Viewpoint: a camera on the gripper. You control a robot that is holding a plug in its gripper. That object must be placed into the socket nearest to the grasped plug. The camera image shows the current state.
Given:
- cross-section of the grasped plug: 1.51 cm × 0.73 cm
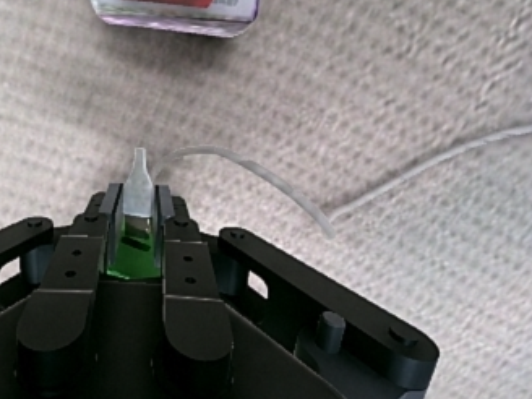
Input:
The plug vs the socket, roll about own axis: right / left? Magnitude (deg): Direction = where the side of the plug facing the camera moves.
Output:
5° left
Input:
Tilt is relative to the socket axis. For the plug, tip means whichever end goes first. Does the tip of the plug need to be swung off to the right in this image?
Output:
No.
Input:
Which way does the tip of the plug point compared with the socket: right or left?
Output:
Right
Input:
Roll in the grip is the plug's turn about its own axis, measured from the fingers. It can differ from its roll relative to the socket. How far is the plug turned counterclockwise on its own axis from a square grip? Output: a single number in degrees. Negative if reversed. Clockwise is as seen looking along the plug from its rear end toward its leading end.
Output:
-18
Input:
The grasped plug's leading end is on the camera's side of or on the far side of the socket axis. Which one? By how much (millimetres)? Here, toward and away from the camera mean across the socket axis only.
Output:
2.0 mm to the camera's side
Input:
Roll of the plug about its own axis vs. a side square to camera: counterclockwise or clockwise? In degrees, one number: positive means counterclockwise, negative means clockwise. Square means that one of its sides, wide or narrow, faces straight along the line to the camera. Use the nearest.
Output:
-19
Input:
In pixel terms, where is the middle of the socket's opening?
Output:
(134, 243)
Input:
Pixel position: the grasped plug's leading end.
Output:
(137, 236)
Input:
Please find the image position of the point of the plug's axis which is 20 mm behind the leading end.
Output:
(138, 197)
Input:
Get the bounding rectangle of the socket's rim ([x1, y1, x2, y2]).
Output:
[119, 236, 150, 251]
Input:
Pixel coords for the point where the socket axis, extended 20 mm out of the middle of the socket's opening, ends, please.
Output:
(145, 207)
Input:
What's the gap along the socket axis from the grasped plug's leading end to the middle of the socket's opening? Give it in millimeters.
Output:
5.0 mm
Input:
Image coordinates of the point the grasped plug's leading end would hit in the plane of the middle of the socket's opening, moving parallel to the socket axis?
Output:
(134, 245)
